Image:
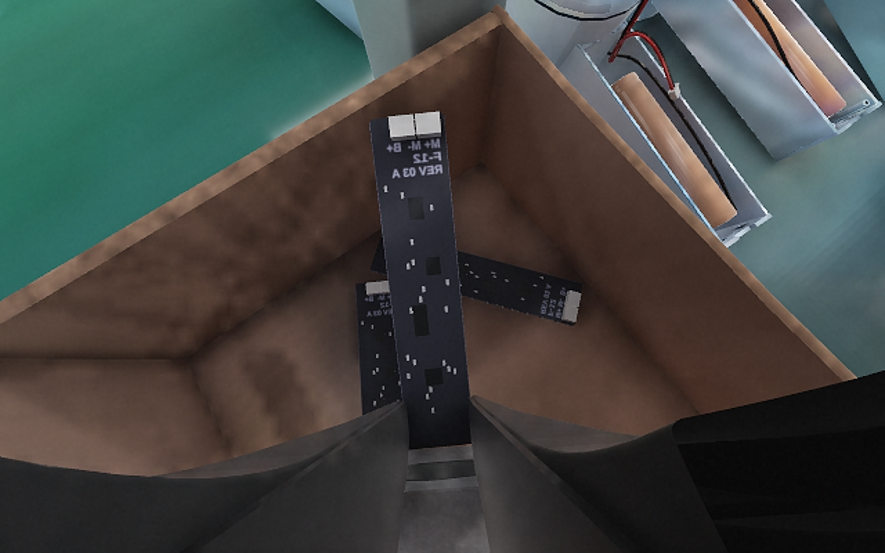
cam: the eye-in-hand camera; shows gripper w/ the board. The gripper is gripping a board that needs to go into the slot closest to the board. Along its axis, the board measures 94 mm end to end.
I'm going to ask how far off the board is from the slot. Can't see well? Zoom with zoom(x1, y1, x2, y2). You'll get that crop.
zoom(310, 230, 620, 540)
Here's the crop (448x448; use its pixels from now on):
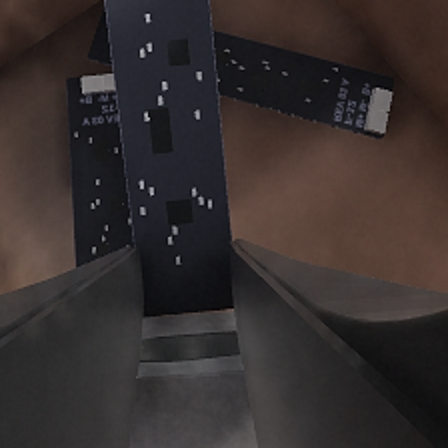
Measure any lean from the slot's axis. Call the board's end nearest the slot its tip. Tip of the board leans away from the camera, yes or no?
Yes
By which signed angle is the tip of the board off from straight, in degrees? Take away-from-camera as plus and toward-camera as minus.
+3°
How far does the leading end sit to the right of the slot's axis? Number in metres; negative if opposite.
-0.0003
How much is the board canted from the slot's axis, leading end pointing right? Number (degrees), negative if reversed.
1
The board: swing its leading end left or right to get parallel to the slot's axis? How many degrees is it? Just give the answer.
Left, 1°
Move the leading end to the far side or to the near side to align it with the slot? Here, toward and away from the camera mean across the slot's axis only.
Near side
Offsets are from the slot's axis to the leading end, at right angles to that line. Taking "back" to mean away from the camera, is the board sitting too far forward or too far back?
too far back
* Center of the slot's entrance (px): [194, 346]
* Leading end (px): [190, 311]
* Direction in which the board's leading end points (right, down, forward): [0.10, 0.99, 0.13]
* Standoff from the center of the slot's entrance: 0.0017 m
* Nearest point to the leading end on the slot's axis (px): [194, 337]
